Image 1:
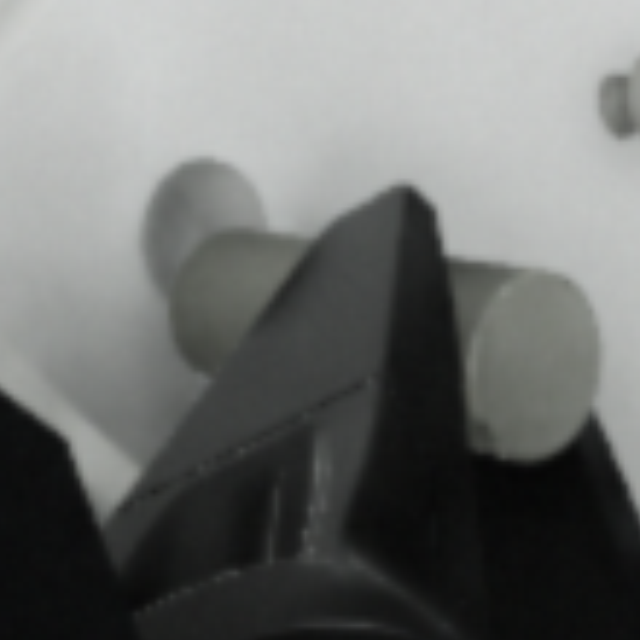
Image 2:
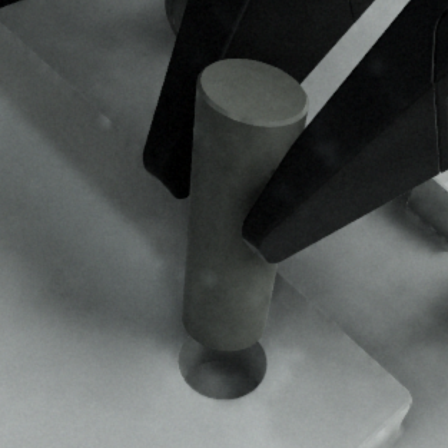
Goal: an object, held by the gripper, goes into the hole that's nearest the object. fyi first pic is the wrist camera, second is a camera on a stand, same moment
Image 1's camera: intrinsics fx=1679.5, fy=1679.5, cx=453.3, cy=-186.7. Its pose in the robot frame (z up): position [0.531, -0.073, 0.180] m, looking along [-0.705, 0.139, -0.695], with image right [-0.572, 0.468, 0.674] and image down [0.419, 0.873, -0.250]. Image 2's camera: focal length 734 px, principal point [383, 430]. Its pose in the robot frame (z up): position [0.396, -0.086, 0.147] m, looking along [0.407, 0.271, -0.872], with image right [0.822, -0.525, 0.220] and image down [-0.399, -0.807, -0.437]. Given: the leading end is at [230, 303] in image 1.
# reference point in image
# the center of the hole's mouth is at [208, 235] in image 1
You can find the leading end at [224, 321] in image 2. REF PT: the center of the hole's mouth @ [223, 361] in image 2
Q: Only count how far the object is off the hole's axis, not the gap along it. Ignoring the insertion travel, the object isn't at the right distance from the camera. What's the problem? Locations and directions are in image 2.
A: It's too far from the camera.
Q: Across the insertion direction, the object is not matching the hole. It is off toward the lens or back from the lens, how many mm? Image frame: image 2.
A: Back from the lens, 7 mm.
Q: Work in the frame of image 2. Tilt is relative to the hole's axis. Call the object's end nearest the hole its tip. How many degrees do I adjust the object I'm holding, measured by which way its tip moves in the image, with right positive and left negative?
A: 3°
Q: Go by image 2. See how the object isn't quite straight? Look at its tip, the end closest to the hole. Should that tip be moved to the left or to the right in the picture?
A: Right
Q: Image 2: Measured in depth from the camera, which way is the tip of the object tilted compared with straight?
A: Toward the camera
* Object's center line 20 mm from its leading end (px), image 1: [339, 325]
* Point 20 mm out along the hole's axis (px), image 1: [318, 221]
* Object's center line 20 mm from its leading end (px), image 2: [234, 244]
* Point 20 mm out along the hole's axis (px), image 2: [226, 301]
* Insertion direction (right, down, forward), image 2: [-0.22, 0.44, 0.87]
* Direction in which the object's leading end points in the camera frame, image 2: [-0.26, 0.56, 0.79]
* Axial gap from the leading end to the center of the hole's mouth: 3 mm
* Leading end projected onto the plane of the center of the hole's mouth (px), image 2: [223, 329]
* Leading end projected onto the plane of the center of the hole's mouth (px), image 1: [215, 304]
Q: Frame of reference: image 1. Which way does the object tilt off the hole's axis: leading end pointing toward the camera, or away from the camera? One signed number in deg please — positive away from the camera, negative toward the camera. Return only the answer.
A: 3
